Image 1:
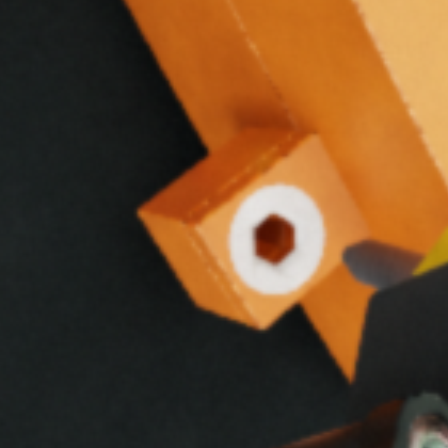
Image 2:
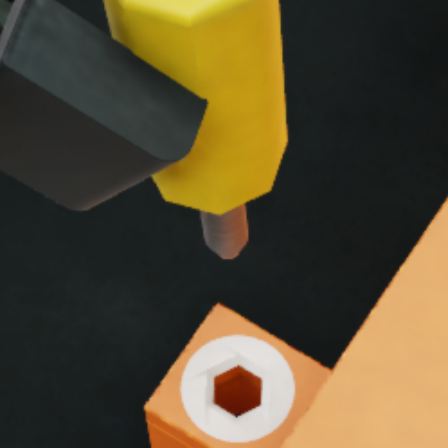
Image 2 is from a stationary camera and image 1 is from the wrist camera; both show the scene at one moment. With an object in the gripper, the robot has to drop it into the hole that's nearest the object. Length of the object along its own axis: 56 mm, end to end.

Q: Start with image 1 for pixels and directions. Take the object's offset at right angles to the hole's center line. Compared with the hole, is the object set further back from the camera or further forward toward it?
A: Further forward

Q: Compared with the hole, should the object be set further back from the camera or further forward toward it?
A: Further back

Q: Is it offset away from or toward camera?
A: Toward

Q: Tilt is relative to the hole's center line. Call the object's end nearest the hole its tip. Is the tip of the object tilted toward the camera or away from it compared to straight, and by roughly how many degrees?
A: Away from the camera, 1.9°

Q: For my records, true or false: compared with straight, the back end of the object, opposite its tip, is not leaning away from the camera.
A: True

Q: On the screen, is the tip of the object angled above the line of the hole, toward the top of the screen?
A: Yes

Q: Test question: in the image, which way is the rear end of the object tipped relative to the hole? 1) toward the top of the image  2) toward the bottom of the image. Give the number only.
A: 2

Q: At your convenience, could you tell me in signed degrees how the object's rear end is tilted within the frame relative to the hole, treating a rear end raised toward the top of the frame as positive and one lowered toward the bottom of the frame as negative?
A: -3.2°
